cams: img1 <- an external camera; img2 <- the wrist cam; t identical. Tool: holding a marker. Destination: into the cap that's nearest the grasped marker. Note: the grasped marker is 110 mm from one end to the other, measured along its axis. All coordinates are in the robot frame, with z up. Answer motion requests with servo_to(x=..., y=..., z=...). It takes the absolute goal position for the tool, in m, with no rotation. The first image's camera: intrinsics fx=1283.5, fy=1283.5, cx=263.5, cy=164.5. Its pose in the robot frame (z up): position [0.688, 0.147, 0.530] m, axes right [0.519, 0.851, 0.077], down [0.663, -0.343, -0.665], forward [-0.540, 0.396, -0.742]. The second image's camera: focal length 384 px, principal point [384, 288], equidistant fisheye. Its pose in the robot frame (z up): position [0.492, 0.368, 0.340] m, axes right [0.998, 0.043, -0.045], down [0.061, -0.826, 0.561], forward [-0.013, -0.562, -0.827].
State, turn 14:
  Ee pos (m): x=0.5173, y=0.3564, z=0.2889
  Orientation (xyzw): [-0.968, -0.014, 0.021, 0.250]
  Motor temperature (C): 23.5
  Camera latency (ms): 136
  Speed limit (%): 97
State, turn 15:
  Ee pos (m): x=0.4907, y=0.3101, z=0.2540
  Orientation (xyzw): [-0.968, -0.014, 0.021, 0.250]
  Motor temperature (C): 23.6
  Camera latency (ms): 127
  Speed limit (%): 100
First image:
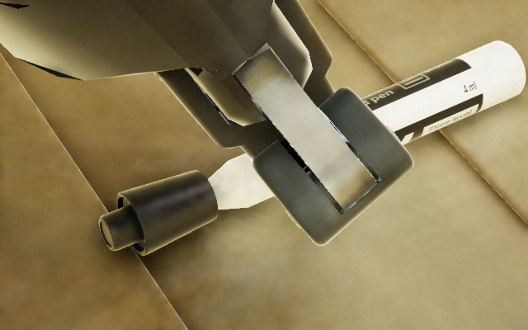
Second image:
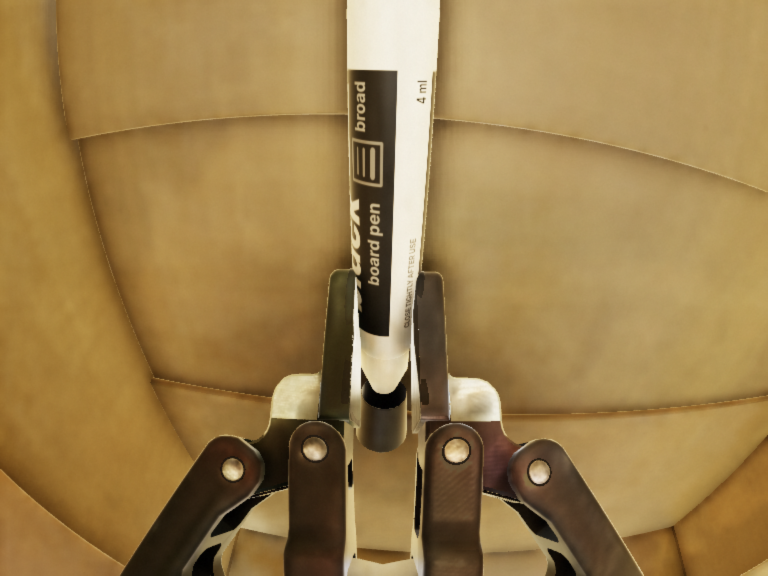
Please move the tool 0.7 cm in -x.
servo_to(x=0.4837, y=0.3101, z=0.2540)

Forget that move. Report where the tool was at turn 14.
x=0.5173, y=0.3564, z=0.2889

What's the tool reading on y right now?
0.3101

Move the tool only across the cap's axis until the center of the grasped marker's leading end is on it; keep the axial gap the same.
servo_to(x=0.4909, y=0.3101, z=0.2559)
